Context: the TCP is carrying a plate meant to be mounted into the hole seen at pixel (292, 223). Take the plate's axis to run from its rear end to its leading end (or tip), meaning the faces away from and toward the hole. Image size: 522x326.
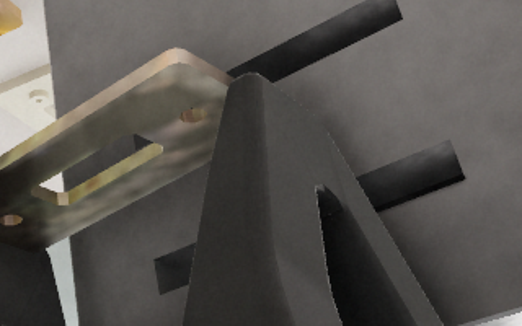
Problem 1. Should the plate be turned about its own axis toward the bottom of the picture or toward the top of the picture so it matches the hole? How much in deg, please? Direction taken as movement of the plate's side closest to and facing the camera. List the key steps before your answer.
Across its leading end, its midline runs from [146, 181] to [148, 194]
Matched to the hole, that would run from [146, 181] to [147, 194]
So it's rolled about 2° toward the top of the picture
Final answer: down, 2°
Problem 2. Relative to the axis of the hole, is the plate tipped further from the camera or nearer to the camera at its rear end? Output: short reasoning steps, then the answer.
If it were straight, the plate would be seen about 41° from end-on
It's seen about 46° from end-on
Its rear end leans 46 - 41 = 5° further from the camera, so its leading end points nearer to the camera
Final answer: further
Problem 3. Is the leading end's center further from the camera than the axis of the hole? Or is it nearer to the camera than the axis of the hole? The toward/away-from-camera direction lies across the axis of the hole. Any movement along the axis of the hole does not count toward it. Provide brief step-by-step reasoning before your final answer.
Leading end at [147, 187], hole at [292, 223]
Gap along the axis ≈ 21.4 mm
Pushed straight in, it lands at [235, 223]
Its miss has a component of 53.4 px further from the camera
Scale that way ≈ 5.89 px/mm
Offset = 53.4 / 5.89 = 9.1 mm
Final answer: further
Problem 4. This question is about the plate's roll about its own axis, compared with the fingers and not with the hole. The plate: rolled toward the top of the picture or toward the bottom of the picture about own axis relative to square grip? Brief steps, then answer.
Across its leading end, its midline runs from [146, 181] to [148, 194]
Square in the fingers, that would run from [146, 181] to [147, 194]
So it's rolled about 2° toward the top of the picture
Final answer: up
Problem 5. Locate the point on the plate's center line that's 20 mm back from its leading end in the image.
[39, 141]
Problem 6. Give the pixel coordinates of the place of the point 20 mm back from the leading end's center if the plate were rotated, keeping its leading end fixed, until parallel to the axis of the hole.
[45, 146]
